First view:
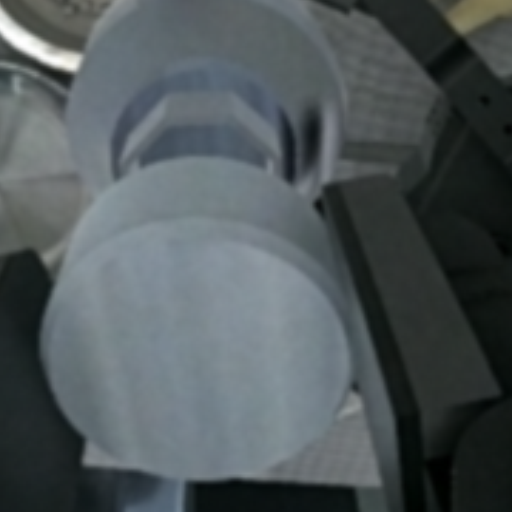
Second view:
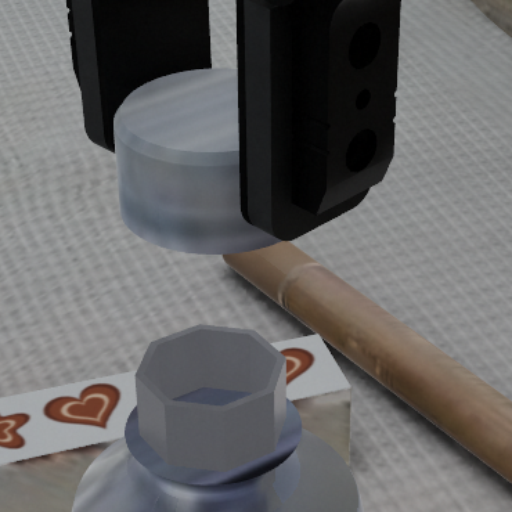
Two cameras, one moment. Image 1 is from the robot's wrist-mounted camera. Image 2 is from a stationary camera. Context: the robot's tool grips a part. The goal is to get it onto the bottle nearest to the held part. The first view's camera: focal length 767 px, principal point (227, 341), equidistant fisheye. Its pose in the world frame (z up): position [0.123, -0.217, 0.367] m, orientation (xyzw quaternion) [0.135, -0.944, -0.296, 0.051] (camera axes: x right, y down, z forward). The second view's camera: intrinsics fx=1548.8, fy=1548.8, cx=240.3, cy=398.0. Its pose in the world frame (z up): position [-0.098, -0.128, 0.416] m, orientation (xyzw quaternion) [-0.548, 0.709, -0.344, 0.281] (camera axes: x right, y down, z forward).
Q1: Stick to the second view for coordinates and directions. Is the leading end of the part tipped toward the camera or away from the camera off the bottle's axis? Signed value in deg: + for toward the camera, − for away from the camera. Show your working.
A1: Leading end at (218, 203)
10 mm back along its center line: (216, 147)
If it were straight, that would be at (216, 147)
The difference has a component of 0.5 px away from the camera
At about 3.06 px/mm, that's 0.5 / 3.06 = 0.2 mm
Its tail end leans asin(0.2 / 10) = 1° that way, so its leading end points toward the camera
So: +1
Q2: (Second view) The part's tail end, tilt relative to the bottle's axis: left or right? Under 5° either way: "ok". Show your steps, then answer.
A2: Leading end at (218, 203)
10 mm back along its center line: (216, 147)
If it were straight, that would be at (216, 147)
The difference has a component of 0.1 px right
At about 6.43 px/mm, that's 0.1 / 6.43 = 0.0 mm
Its tail end leans asin(0.0 / 10) = 0° that way
So: ok
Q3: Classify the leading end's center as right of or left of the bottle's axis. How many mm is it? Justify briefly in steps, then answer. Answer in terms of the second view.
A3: Leading end at (218, 203), bottle at (210, 366)
Gap along the axis ≈ 31.3 mm
Pushed straight on, it lands at (223, 363)
Its miss has a component of 12.7 px right
Scale that way ≈ 5.84 px/mm
Offset = 12.7 / 5.84 = 2.2 mm
So: 2.2 mm right
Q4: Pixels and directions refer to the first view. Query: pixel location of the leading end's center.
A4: (202, 285)
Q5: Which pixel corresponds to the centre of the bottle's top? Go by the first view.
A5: (202, 192)
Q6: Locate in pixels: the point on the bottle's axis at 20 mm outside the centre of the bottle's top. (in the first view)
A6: (200, 255)
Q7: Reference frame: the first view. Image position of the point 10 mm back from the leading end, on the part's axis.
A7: (199, 334)
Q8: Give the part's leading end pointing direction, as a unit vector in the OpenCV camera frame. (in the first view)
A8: [0.00, -0.56, 0.83]
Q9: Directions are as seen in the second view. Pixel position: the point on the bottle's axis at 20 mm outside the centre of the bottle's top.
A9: (206, 267)
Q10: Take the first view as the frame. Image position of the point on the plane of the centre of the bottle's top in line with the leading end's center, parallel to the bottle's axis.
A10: (204, 178)
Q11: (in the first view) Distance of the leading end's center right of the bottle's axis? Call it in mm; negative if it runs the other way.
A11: +0.3
